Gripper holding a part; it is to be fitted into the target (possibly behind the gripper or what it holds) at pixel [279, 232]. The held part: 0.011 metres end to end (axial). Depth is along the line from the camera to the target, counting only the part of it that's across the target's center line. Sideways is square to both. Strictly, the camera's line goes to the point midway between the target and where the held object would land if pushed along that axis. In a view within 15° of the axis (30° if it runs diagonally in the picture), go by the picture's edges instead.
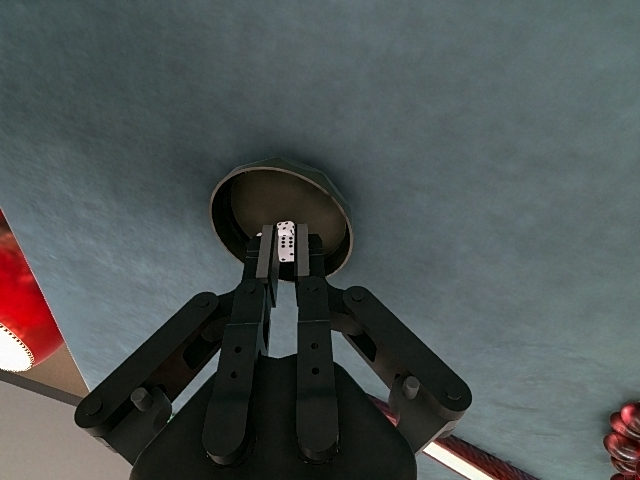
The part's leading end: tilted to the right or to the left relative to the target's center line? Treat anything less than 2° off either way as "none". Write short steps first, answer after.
Leading end at x=287, y=240
10 mm back along its center line: x=287, y=255
If it were straight, that would be at x=282, y=252
The difference has a component of 5.9 px to the right
At about 1.92 px/mm, that's 5.9 / 1.92 = 3.1 mm
Its tail end leans asin(3.1 / 10) = 18° that way, so its leading end points to the left
=> left

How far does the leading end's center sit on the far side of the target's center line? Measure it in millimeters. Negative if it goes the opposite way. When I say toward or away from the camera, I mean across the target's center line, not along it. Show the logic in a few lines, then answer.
Leading end at x=287, y=240, target at x=279, y=232
Gap along the axis ≈ 5.1 mm
Pushed straight in, it lands at x=290, y=234
Its miss has a component of 3.3 px nearer to the camera
Scale that way ≈ 1.28 px/mm
Offset = 3.3 / 1.28 = 2.6 mm
=> -2.6

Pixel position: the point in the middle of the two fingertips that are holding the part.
x=286, y=246

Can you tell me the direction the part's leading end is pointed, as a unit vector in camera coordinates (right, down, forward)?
[-0.04, -0.79, 0.61]

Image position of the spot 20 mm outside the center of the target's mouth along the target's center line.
x=267, y=257

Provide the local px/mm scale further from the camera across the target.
1.3
